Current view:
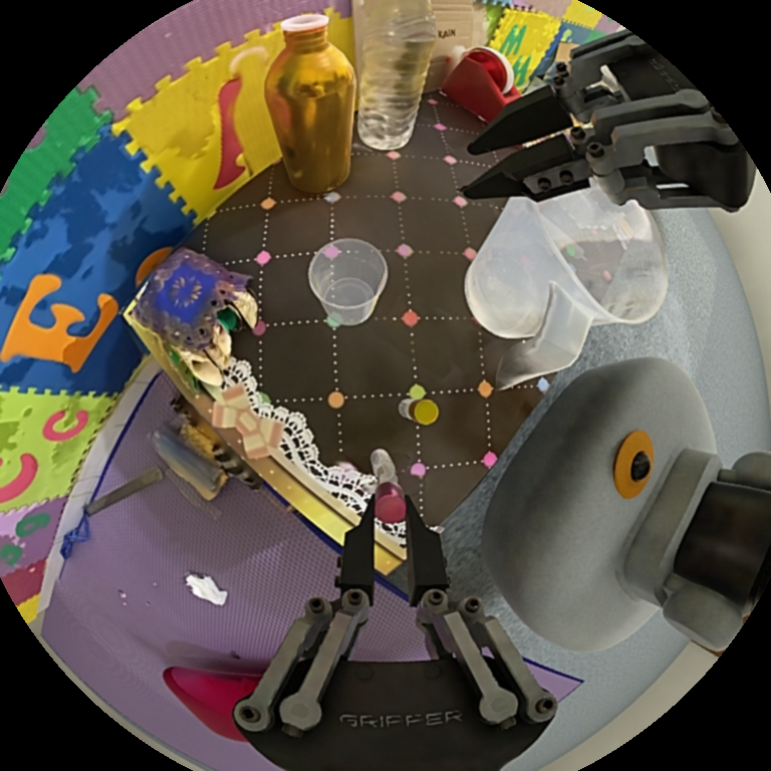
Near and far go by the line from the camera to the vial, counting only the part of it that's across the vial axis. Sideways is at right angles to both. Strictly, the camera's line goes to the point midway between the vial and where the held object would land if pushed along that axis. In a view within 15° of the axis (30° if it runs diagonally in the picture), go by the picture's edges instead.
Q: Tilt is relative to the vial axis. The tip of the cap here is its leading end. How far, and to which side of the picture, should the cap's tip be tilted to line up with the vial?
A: 4° to the left
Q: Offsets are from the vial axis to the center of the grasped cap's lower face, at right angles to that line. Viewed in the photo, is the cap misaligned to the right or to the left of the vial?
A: Left
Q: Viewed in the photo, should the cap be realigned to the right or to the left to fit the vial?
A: Right
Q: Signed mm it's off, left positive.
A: 3.3 mm
